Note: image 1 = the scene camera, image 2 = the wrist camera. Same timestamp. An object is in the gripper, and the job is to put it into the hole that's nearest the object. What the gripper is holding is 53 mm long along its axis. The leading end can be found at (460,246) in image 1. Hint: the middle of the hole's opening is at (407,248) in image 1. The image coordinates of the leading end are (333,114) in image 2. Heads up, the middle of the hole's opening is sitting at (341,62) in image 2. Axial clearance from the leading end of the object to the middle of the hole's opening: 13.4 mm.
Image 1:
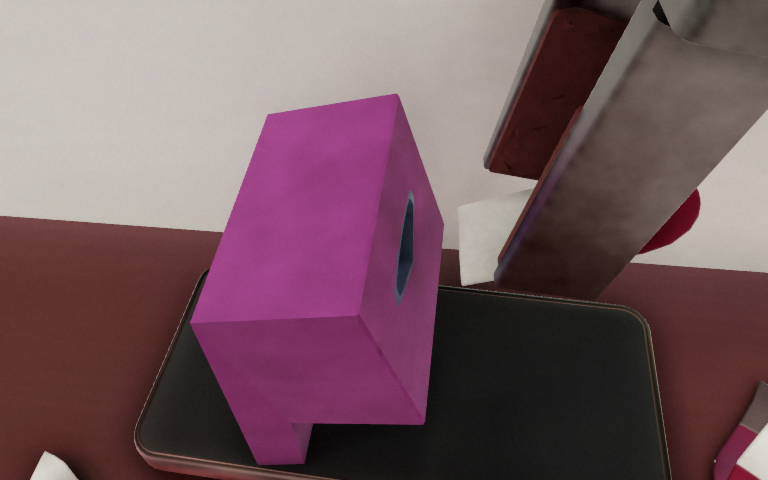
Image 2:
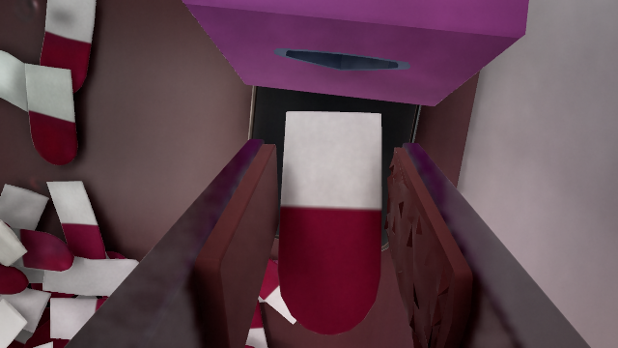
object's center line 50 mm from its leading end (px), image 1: (682,199)
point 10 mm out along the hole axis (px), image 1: (446,245)
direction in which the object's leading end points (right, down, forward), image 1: [-0.93, 0.20, 0.31]
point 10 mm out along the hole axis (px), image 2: (336,100)
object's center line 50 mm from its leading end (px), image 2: (327,318)
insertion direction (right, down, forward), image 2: [0.13, -0.99, 0.04]
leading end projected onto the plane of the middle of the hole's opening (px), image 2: (340,62)
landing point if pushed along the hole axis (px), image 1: (407,250)

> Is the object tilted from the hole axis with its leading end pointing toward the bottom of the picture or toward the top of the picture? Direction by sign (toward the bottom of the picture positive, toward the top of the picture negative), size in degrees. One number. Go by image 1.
7

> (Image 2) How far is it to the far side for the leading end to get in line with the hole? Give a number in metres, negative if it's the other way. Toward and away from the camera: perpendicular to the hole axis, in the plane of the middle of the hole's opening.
-0.0003
